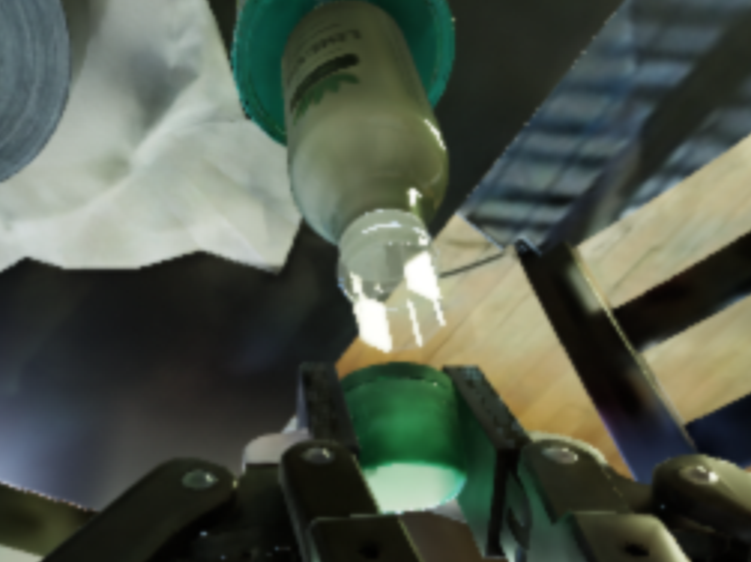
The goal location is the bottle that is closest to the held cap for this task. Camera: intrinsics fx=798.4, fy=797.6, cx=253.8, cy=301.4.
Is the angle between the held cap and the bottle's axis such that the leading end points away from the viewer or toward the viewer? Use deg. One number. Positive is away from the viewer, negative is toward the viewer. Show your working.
Leading end at (390, 393)
20 mm back along its center line: (401, 485)
If it were straight, that would be at (404, 470)
The difference has a component of 17.1 px away from the viewer
At about 3.4 px/mm, that's 17.1 / 3.4 = 5.0 mm
Its tail end leans asin(5.0 / 20) = 14° that way, so its leading end points toward the viewer
Answer: -14

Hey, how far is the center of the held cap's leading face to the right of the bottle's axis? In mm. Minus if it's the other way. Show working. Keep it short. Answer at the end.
Leading end at (390, 393), bottle at (400, 319)
Gap along the axis ≈ 25.2 mm
Pushed straight on, it lands at (376, 315)
Its miss has a component of 22.4 px to the left
Scale that way ≈ 4.39 px/mm
Offset = 22.4 / 4.39 = 5.1 mm
Answer: -5.1

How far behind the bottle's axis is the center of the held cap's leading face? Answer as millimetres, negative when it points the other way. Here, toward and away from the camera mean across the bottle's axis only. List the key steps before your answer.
Leading end at (390, 393), bottle at (400, 319)
Gap along the axis ≈ 25.2 mm
Pushed straight on, it lands at (376, 315)
Its miss has a component of 7.8 px toward the viewer
Scale that way ≈ 3.3 px/mm
Offset = 7.8 / 3.3 = 2.4 mm
Answer: -2.4
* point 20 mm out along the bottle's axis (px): (413, 379)
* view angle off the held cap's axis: 61 degrees
